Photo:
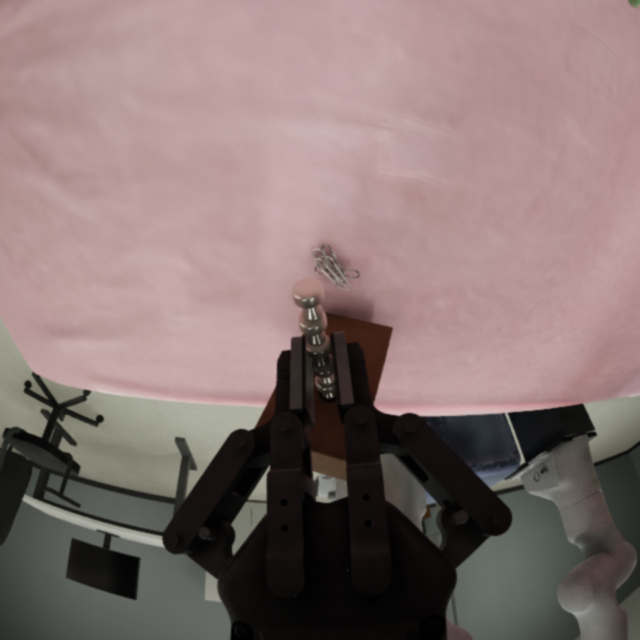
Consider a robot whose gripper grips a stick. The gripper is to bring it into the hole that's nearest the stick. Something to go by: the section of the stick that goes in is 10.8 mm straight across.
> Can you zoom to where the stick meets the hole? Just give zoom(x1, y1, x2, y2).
zoom(290, 330, 390, 430)
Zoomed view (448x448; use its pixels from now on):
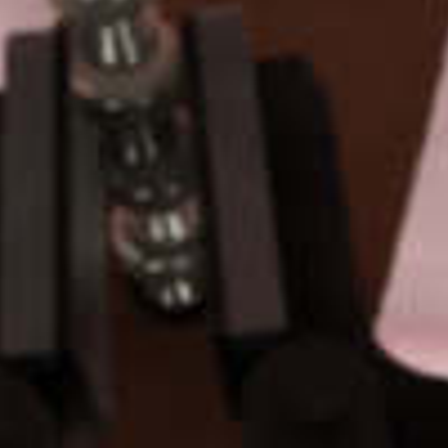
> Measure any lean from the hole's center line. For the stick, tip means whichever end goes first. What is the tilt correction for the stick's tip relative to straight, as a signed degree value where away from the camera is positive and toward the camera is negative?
-6°
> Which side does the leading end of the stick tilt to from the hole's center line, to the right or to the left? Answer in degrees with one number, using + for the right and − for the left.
7
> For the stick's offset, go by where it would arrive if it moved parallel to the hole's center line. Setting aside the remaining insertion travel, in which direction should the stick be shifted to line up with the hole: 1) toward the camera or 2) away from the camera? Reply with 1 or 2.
2
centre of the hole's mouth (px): [180, 277]
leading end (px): [177, 283]
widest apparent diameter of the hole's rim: 107 px
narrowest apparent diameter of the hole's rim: 88 px
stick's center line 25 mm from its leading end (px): [151, 182]
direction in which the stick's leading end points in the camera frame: [0.14, 0.64, 0.75]
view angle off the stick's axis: 28°
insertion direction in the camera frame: [0.00, 0.72, 0.69]
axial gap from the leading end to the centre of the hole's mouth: 0.53 cm
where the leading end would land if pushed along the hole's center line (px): [176, 305]
